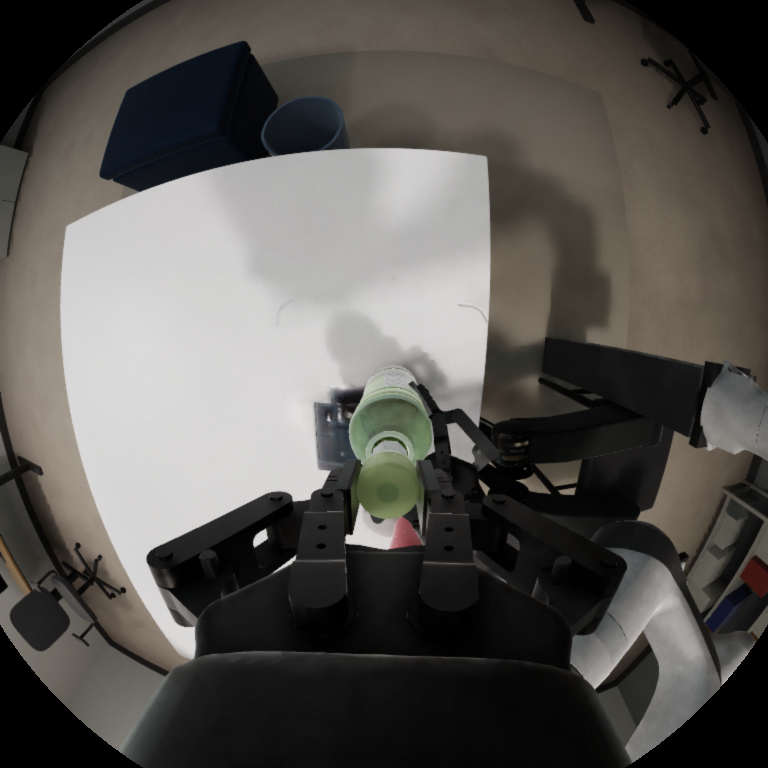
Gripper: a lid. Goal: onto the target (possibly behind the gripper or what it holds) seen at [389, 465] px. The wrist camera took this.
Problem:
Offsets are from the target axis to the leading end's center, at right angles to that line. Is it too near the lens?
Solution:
Yes
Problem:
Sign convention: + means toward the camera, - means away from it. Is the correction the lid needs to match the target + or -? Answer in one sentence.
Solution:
The correction is -.
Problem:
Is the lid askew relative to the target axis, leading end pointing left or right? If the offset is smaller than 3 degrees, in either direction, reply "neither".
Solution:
neither
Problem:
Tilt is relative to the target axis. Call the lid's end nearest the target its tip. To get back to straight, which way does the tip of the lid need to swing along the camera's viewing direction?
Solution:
Toward the camera
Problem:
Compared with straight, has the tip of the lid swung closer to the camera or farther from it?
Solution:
farther
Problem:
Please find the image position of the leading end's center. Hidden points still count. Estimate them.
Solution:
(388, 478)
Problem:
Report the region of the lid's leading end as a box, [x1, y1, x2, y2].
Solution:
[359, 451, 417, 504]
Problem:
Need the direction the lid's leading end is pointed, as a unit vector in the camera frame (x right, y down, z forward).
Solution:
[0.03, -0.07, 1.00]
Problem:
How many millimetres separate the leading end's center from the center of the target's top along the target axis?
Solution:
37 mm
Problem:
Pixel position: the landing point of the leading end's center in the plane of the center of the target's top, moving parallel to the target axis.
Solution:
(389, 449)
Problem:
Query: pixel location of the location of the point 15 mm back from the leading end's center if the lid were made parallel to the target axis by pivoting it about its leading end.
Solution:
(387, 494)
